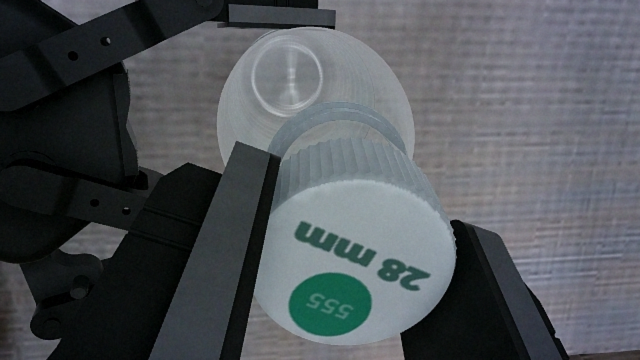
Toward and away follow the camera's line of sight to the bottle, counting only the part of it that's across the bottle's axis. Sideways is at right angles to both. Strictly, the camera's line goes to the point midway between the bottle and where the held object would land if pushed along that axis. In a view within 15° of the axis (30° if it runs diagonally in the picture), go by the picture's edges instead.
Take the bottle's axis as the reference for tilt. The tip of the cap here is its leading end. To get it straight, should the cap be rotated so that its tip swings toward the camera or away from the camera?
Away from the camera

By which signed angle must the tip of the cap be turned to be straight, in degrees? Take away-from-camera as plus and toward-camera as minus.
+5°

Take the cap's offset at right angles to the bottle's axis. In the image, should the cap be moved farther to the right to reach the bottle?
Yes

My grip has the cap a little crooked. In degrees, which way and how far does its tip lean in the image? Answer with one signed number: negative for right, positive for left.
-8°

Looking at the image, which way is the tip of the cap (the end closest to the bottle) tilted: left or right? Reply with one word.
right
